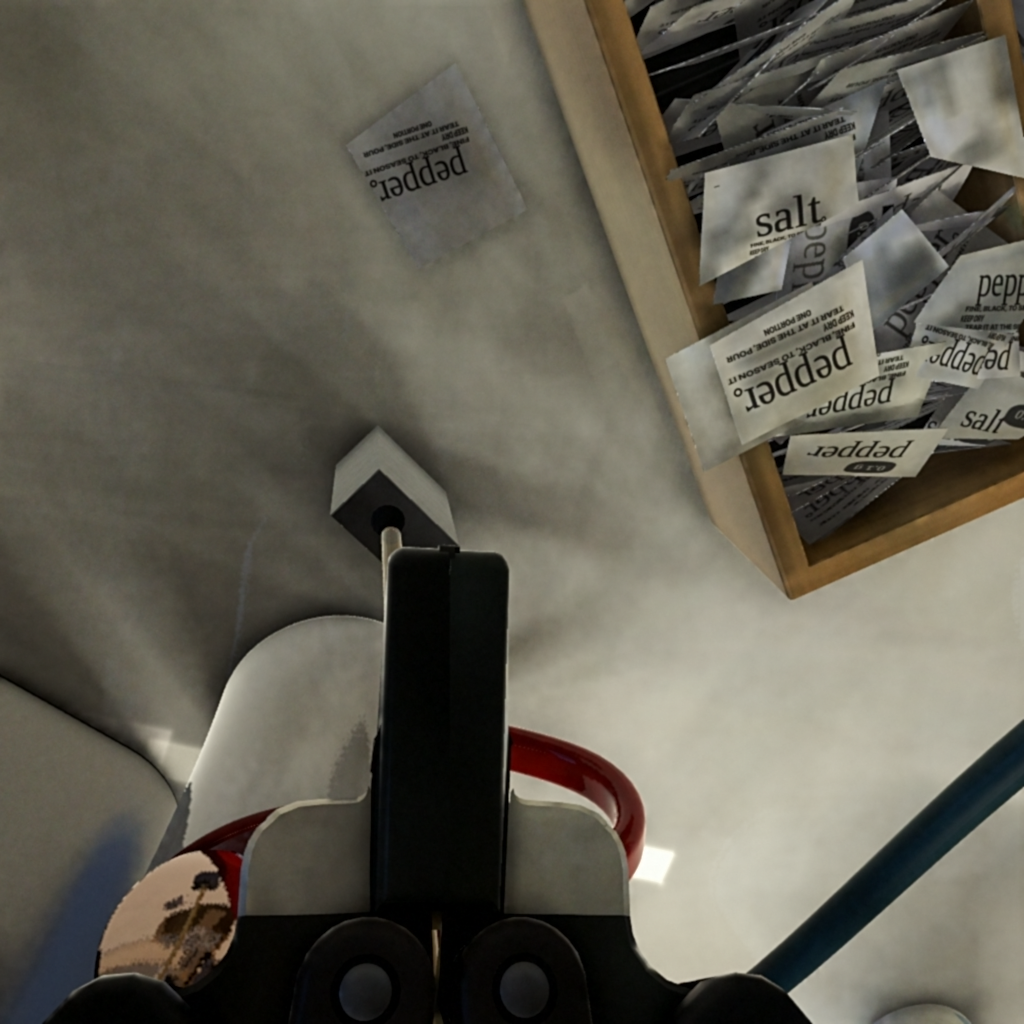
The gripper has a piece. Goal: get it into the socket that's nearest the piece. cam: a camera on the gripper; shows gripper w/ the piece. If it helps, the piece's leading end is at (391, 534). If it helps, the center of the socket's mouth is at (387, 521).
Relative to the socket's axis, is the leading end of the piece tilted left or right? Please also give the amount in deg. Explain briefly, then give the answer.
Leading end at (391, 534)
10 mm back along its center line: (391, 549)
If it were straight, that would be at (391, 548)
The difference has a component of 0.0 px right
At about 4.18 px/mm, that's 0.0 / 4.18 = 0.0 mm
Its back end leans asin(0.0 / 10) = 0° that way
Answer: 0 degrees

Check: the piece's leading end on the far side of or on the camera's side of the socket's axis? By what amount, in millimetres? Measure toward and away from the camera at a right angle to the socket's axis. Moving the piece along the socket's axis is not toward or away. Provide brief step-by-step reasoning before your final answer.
Leading end at (391, 534), socket at (387, 521)
Gap along the axis ≈ 5.1 mm
Pushed straight in, it lands at (390, 527)
Its miss has a component of 6.9 px away from the camera
Scale that way ≈ 3.7 px/mm
Offset = 6.9 / 3.7 = 1.9 mm
Answer: Far side, 1.9 mm

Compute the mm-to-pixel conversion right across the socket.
4.0

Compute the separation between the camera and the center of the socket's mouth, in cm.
25.1 cm
